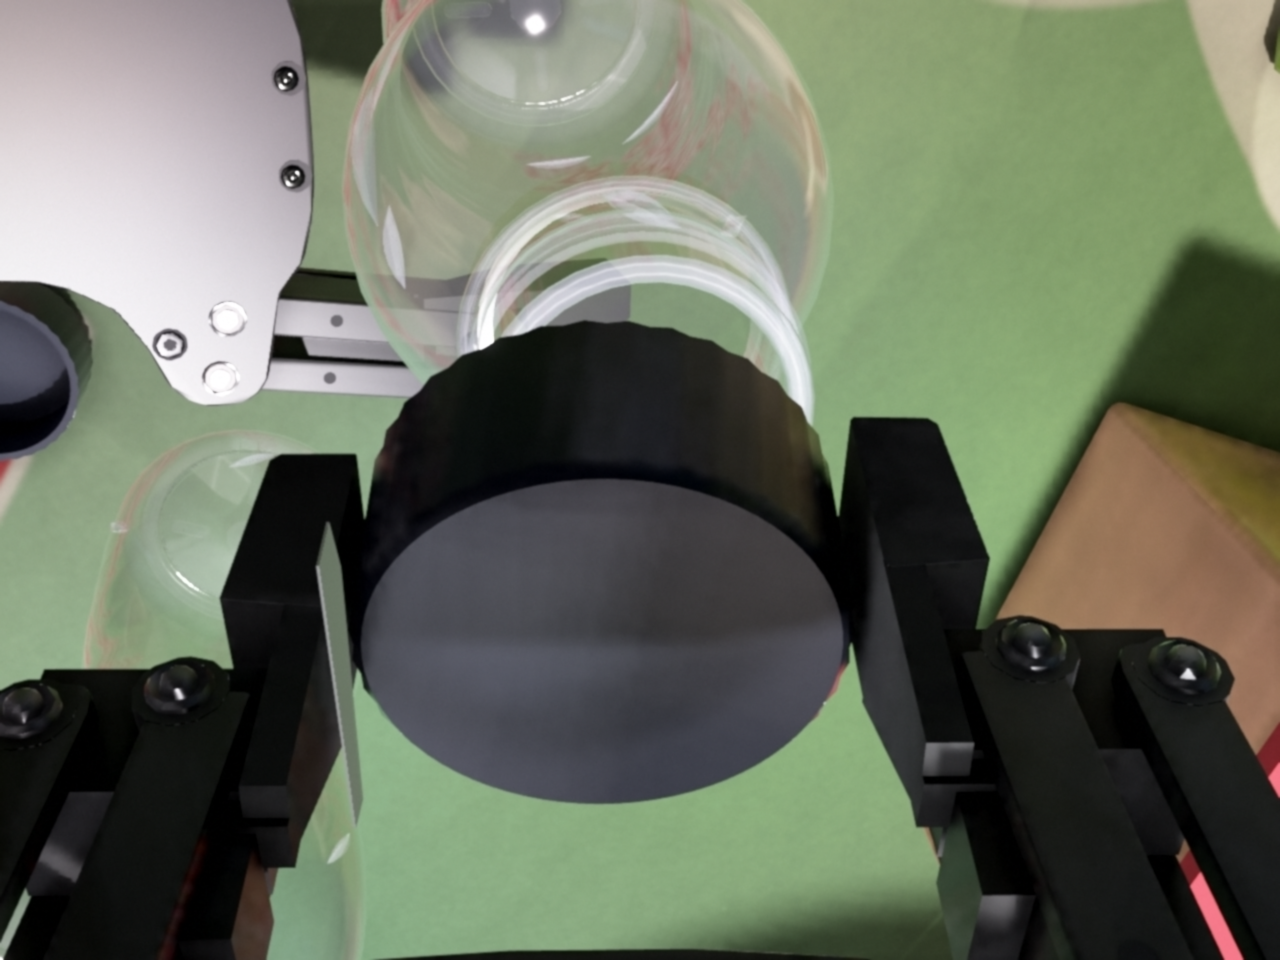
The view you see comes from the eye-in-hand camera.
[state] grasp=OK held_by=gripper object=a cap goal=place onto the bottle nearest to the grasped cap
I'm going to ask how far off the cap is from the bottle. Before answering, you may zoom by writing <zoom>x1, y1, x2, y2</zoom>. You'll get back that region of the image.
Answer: <zoom>110, 80, 900, 870</zoom>
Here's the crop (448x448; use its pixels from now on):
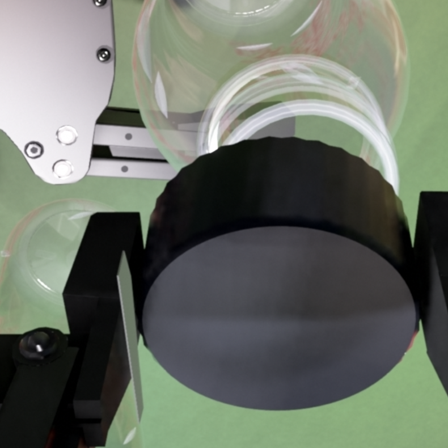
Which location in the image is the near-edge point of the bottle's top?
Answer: [284, 105]
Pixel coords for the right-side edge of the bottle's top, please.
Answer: [400, 170]
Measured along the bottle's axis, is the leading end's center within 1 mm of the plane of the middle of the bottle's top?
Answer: No
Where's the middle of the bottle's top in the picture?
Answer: [306, 194]
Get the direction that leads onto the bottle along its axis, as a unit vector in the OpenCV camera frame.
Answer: [-0.12, -0.47, 0.87]
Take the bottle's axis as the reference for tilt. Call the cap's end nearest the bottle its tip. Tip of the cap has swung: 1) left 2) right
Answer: 2
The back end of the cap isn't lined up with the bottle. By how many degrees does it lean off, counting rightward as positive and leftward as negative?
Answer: -8°
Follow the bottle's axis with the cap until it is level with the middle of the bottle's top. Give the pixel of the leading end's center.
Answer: [269, 195]
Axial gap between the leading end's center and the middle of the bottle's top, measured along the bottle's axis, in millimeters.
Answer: 16.2 mm
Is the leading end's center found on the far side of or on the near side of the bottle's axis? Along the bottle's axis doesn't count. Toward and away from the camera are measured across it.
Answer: Near side
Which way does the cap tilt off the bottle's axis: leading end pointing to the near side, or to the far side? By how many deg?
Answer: 12 degrees to the near side
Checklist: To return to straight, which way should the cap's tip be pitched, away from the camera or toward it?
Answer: The tip should be pitched 12° away from the camera.
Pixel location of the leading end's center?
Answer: [278, 242]
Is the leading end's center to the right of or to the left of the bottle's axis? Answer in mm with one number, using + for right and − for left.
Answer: -6.2
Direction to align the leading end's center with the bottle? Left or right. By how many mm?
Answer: 6.2 mm right
